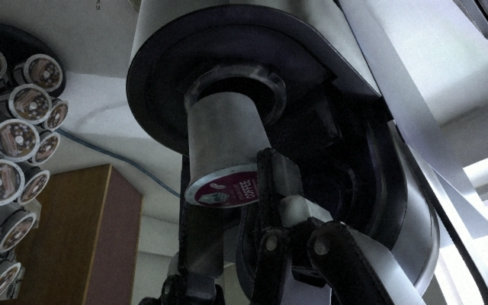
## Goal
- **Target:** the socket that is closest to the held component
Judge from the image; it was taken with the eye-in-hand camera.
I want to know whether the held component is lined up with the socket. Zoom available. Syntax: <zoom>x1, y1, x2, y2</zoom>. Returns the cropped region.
<zoom>120, 40, 320, 240</zoom>
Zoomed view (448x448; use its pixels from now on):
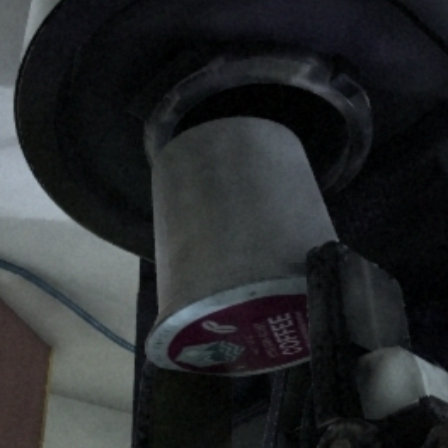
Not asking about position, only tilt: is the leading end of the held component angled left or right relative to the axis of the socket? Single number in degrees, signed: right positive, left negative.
-7
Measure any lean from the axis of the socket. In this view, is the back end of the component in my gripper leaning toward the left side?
No
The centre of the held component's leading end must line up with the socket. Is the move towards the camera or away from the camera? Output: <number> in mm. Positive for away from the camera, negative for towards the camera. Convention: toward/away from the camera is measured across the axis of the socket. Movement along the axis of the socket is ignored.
3
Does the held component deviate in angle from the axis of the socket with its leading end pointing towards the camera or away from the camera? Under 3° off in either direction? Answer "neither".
Towards
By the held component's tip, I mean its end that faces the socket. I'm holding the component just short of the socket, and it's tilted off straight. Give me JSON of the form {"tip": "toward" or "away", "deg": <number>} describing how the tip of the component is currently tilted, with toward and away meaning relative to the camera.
{"tip": "toward", "deg": 7}
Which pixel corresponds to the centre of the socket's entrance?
(260, 155)
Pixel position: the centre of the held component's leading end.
(228, 166)
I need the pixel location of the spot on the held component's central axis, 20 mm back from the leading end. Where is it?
(243, 235)
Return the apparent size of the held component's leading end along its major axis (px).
154
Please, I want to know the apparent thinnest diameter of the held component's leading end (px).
91
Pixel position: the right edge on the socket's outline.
(352, 148)
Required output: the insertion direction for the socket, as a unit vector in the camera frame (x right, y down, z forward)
[-0.08, -0.81, 0.58]
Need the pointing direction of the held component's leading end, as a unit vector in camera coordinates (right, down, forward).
[-0.20, -0.86, 0.47]
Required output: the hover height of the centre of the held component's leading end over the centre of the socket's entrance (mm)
5
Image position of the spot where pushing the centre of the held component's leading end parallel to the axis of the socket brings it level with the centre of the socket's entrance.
(227, 150)
